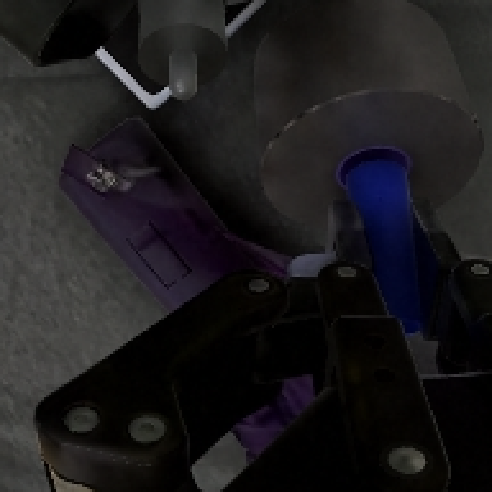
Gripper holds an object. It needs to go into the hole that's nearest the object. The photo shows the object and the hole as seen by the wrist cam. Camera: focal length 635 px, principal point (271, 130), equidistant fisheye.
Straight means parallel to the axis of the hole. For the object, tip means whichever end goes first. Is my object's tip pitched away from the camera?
No.

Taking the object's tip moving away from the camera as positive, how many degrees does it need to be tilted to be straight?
4°

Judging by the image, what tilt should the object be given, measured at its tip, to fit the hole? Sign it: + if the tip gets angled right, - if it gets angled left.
-4°

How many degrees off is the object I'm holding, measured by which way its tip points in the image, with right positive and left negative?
4°

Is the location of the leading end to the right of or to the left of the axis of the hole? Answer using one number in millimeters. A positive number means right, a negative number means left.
0.4
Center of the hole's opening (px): (373, 170)
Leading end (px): (376, 176)
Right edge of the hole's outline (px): (407, 163)
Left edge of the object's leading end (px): (346, 180)
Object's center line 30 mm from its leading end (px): (387, 274)
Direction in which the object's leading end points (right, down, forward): [-0.01, -0.80, 0.60]
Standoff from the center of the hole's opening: 2.3 mm
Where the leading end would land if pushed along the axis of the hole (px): (375, 170)
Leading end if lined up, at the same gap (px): (375, 177)
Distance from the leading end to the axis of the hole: 0.4 mm
